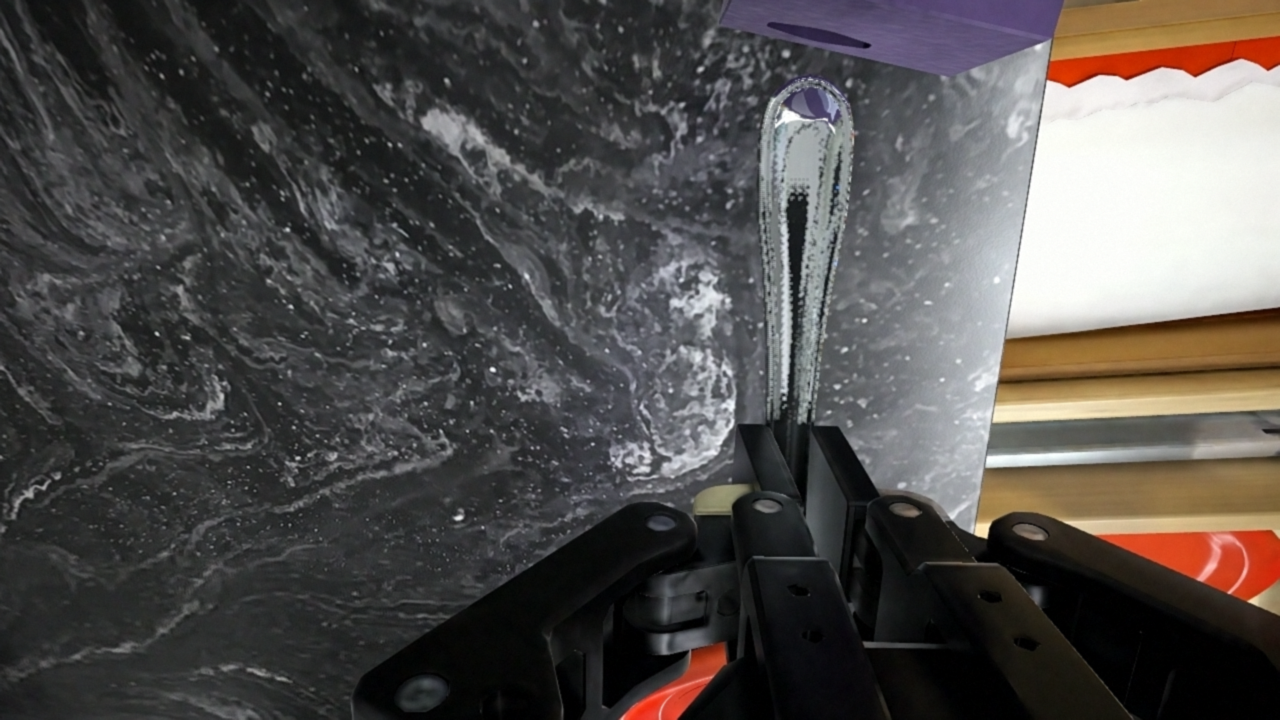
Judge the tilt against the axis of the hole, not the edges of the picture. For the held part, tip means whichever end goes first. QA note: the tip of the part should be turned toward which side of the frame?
Right
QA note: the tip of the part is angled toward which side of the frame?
Left
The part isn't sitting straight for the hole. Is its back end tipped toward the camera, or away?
Toward
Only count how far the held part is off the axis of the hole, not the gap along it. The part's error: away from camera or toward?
Toward the camera.
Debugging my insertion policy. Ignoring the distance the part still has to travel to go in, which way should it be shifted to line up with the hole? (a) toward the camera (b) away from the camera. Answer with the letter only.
b
